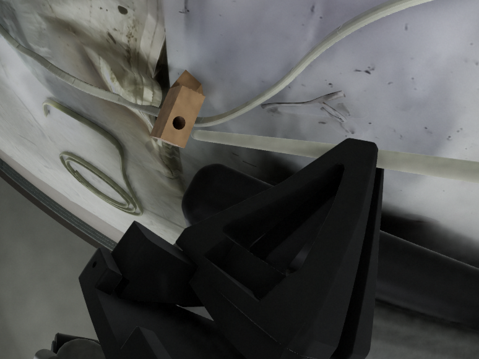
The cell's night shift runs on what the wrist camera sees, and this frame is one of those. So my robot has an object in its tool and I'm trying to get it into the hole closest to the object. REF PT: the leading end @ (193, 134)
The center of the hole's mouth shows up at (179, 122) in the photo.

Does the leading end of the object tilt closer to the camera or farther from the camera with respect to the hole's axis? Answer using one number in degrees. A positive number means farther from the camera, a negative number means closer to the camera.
-8.6
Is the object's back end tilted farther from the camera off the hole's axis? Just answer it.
yes
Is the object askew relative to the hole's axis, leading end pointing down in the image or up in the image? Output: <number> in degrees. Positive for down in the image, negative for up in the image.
-0.4
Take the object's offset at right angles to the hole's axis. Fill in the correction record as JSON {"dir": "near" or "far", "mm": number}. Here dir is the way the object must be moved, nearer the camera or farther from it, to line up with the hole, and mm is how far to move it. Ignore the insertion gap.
{"dir": "near", "mm": 5}
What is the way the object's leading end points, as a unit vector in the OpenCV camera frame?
[-0.70, -0.12, 0.71]
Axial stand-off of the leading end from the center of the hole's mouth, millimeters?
Unclear at this size: about 11 to 36 mm. A closer look would settle it.
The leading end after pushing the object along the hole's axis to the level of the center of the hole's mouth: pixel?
(184, 133)
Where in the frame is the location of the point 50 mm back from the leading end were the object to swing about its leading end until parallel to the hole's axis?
(223, 138)
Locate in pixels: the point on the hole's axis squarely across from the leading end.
(187, 123)
